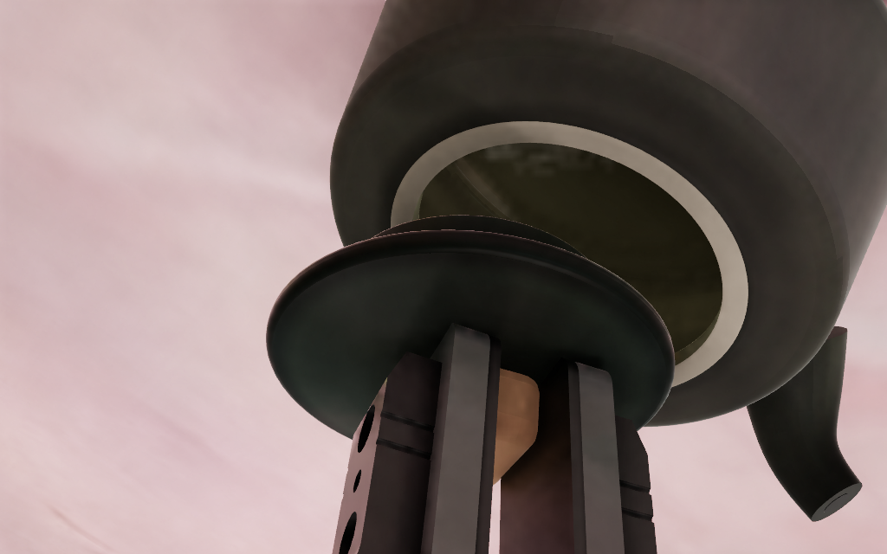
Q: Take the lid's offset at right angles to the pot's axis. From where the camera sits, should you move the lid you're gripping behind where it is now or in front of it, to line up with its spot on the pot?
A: In front

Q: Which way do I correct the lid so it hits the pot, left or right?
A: right

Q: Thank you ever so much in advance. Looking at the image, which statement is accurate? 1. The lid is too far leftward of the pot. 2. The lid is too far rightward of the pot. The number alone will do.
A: 1

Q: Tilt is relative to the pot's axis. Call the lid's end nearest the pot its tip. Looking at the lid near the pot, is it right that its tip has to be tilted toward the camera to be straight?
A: No

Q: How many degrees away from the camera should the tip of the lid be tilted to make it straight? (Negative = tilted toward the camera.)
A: 3°

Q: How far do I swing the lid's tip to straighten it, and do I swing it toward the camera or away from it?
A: 3°, away from the camera

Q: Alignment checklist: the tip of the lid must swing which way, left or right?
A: right
